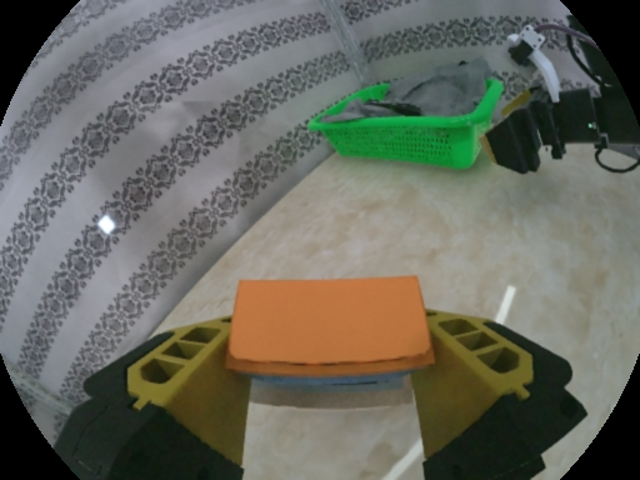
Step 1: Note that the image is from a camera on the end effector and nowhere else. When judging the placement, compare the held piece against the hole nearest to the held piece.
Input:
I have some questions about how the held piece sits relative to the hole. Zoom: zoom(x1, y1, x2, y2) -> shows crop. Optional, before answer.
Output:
zoom(170, 200, 450, 480)
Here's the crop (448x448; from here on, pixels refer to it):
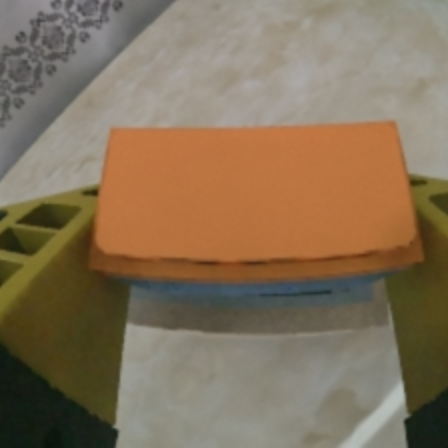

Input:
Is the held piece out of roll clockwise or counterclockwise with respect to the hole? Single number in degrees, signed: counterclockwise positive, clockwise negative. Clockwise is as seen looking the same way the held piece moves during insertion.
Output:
+2

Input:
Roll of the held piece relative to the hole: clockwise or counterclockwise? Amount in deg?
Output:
counterclockwise, 2°

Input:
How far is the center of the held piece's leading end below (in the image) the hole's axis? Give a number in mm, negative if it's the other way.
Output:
+2.4

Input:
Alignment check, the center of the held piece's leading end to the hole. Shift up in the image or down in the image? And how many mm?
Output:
up, 2.4 mm

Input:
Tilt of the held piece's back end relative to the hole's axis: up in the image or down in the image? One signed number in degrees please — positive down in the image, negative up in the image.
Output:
-1

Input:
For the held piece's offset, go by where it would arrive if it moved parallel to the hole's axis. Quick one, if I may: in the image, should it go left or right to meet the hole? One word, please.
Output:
left

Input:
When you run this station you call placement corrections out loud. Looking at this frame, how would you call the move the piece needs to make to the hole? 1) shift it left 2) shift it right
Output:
1

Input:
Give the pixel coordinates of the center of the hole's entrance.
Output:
(245, 242)

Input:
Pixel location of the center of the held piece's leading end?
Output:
(255, 245)

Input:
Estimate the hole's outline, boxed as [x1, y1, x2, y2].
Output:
[139, 188, 350, 292]

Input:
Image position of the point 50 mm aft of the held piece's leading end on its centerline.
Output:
(255, 194)

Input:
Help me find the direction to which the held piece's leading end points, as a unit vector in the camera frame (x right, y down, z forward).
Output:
[0.04, 0.63, 0.78]

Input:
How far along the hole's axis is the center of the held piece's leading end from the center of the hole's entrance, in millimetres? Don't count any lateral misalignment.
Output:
Can't tell exactly when looking along the axis: probably 0 to 14 mm. A look from the side would settle it.

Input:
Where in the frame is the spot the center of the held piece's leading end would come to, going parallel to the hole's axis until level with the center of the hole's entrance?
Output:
(255, 249)

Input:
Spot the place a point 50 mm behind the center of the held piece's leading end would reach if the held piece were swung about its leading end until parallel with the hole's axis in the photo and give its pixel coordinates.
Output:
(254, 196)
